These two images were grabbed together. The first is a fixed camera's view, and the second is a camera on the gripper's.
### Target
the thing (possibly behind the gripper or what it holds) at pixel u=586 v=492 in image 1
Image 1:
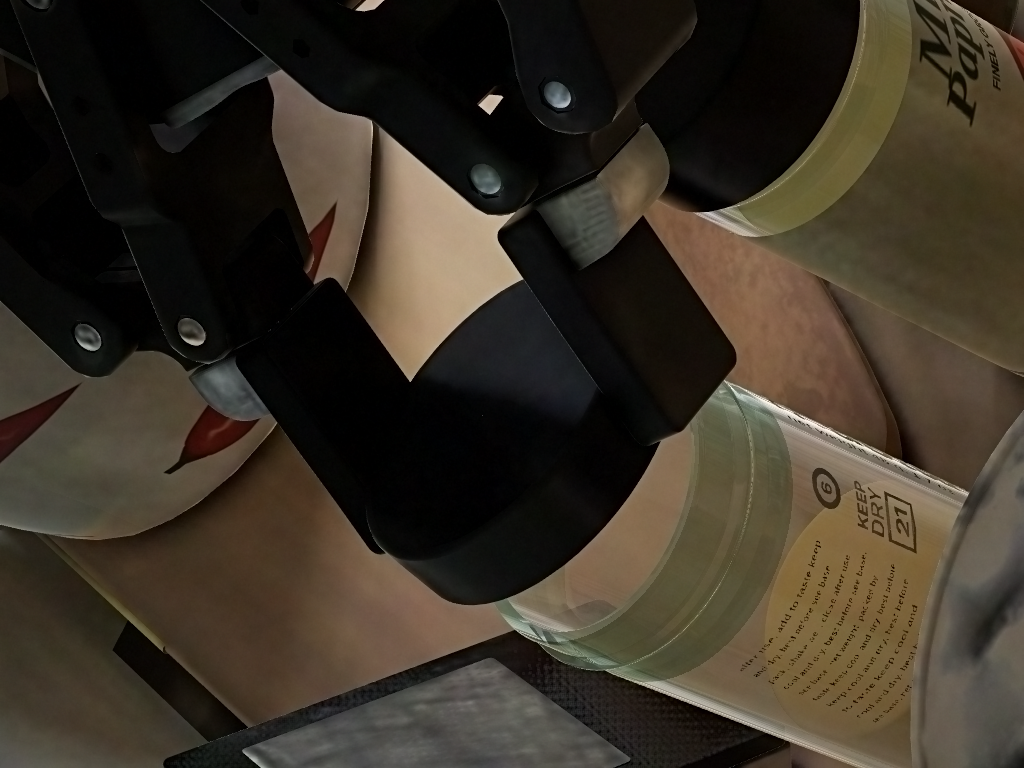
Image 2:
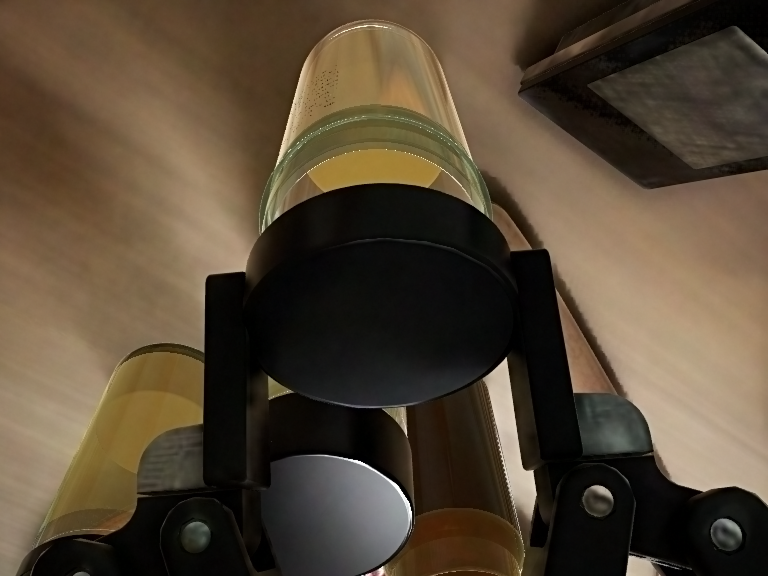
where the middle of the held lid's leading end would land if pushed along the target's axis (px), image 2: (379, 264)
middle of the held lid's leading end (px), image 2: (380, 284)

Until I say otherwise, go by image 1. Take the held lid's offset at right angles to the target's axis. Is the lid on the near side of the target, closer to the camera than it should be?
No

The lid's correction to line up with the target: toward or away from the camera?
Toward
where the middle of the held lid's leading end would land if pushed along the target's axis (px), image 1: (584, 471)
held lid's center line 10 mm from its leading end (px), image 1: (499, 417)

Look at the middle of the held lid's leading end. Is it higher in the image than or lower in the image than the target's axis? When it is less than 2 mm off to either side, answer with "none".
higher

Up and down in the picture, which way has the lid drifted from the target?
Up
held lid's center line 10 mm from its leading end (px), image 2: (382, 325)
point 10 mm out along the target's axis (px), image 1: (537, 471)

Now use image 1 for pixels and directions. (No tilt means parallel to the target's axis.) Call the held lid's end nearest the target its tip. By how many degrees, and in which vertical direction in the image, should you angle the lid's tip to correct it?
13.6° up

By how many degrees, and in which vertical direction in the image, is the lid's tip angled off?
13.6° down

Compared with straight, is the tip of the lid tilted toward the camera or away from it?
The tip is tilted 8.8° toward the camera.
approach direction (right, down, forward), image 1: [0.72, 0.31, 0.62]
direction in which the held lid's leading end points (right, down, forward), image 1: [0.68, 0.55, 0.48]
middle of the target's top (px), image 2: (377, 249)
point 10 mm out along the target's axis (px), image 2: (377, 276)
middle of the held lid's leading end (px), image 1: (546, 455)
